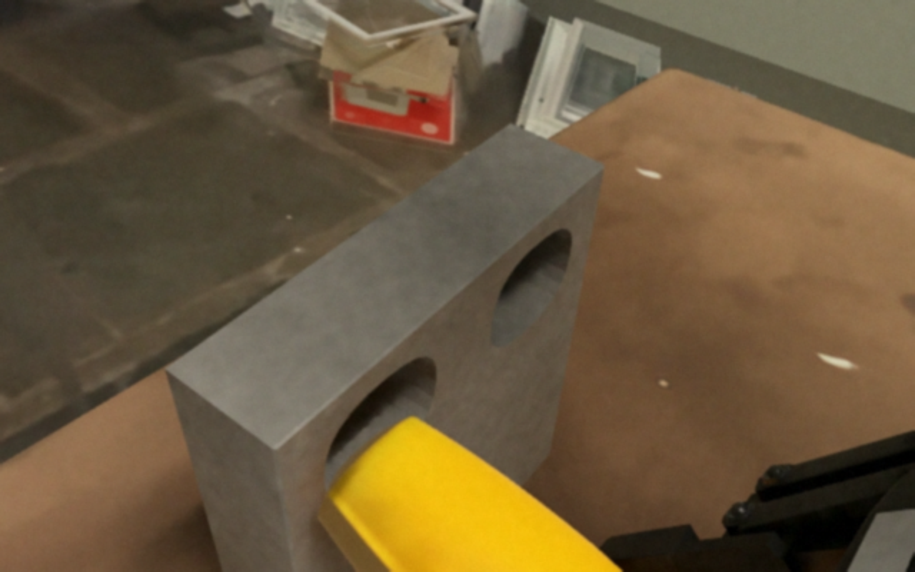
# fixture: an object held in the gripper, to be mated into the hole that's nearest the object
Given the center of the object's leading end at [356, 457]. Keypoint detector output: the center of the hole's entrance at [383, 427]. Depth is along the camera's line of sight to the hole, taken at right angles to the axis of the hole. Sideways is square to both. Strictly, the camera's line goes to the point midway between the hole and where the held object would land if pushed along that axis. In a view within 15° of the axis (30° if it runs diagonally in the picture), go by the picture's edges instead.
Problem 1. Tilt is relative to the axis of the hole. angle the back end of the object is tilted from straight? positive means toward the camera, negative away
-11°
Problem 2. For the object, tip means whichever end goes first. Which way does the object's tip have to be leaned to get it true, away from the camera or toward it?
Away
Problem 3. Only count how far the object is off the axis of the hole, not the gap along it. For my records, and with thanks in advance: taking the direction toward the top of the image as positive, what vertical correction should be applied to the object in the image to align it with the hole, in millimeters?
+7.3 mm
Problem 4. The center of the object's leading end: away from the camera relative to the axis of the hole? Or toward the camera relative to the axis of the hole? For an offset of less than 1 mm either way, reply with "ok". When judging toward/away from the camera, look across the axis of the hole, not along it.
toward
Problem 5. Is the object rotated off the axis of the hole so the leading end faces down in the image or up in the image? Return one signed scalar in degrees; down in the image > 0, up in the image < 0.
-7
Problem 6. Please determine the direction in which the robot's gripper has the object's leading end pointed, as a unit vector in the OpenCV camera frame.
[-0.75, -0.61, 0.28]
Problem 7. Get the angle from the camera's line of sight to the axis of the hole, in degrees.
66
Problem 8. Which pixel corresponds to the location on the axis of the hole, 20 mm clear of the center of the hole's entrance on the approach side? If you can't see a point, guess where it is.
[466, 483]
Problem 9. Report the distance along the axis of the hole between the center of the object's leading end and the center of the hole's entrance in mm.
2.6 mm
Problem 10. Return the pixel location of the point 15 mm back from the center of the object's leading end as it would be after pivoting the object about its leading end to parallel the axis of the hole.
[420, 502]
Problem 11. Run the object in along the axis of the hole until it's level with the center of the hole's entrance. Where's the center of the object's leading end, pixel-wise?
[346, 449]
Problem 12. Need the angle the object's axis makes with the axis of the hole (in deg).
13
